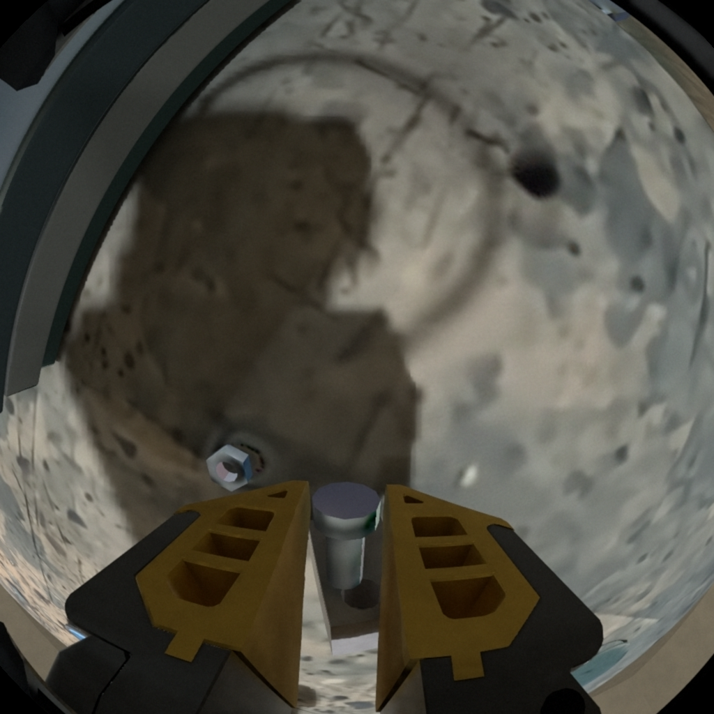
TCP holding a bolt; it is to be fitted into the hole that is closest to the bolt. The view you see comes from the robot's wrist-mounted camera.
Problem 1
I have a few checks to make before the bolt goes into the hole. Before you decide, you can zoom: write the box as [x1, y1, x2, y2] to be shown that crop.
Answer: [250, 430, 450, 630]
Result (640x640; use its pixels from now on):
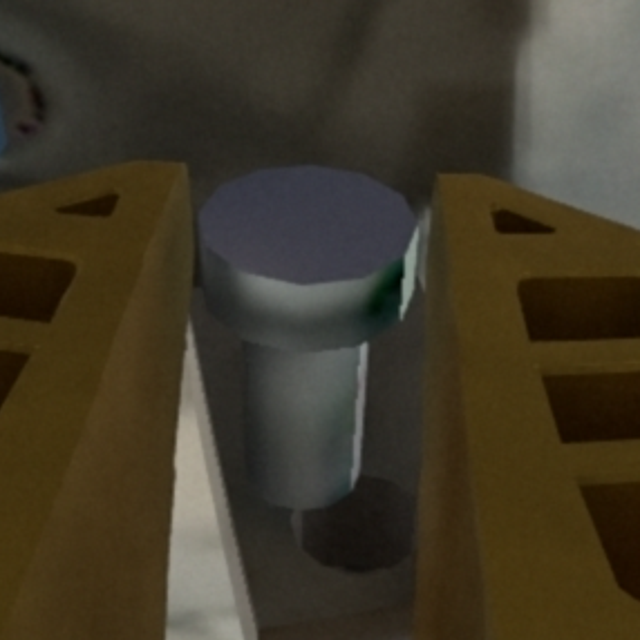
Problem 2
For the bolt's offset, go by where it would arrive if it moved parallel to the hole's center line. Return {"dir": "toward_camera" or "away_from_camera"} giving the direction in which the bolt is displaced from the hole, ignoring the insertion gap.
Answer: {"dir": "away_from_camera"}
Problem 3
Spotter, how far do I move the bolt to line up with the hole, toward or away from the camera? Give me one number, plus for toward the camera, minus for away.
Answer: +5.1 mm
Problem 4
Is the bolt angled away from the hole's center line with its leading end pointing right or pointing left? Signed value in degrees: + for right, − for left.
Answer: -1.1
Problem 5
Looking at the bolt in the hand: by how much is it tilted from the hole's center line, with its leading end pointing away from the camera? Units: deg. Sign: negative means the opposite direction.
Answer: -2.3
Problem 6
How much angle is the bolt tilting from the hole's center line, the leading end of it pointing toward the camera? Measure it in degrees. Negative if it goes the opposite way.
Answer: +2.3
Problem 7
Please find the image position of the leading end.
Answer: [301, 469]
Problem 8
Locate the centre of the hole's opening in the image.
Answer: [358, 522]
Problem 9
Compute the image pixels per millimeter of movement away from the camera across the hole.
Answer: 7.8
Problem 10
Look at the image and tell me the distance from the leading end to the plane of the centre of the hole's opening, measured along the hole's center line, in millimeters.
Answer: 2.1 mm
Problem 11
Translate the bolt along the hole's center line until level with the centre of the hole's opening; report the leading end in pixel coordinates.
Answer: [301, 482]
